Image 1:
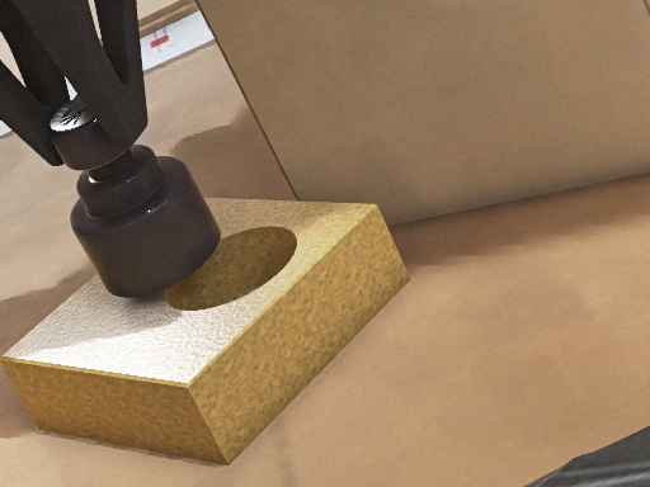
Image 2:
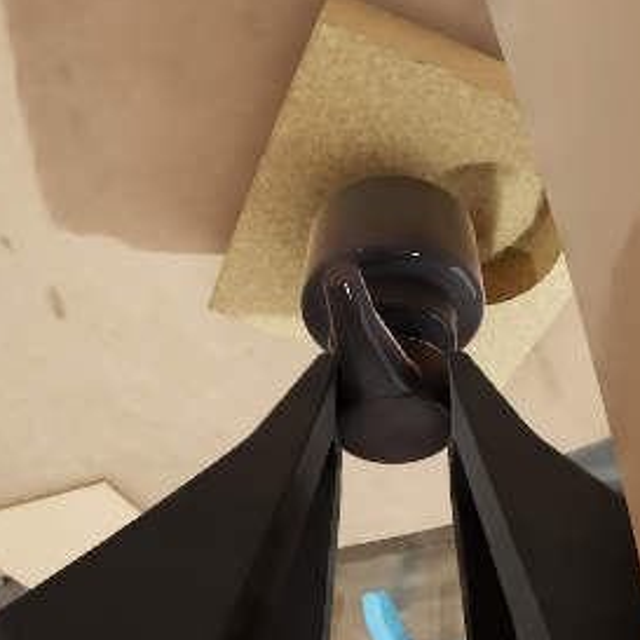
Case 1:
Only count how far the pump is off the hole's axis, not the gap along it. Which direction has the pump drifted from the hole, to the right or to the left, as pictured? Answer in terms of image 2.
It has drifted to the left.
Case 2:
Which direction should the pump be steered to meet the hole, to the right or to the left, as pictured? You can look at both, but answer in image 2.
It should be steered to the right.
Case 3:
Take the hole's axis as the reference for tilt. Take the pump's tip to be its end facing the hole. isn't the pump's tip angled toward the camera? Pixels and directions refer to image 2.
yes
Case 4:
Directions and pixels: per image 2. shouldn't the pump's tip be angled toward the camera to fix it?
no
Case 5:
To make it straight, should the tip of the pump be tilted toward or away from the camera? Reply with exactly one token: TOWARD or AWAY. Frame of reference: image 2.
AWAY
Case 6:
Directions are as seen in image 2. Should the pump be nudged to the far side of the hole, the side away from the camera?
Yes
